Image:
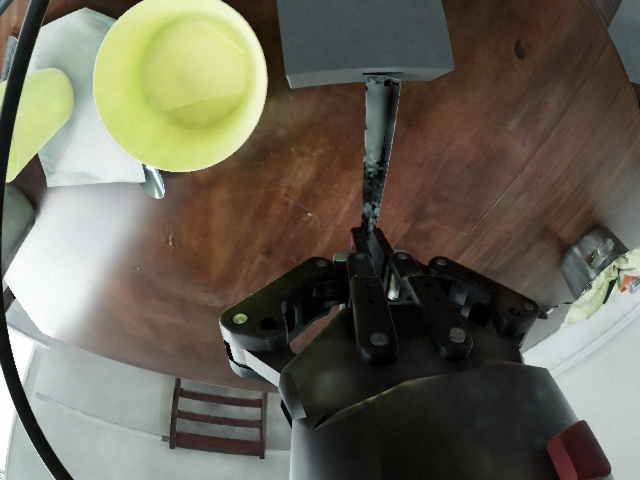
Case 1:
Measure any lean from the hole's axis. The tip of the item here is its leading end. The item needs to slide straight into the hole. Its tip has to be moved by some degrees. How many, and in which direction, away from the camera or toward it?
8 degrees, away from the camera.
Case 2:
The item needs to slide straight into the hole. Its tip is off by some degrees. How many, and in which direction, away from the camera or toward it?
8 degrees, toward the camera.
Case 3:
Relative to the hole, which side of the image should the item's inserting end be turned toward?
Left
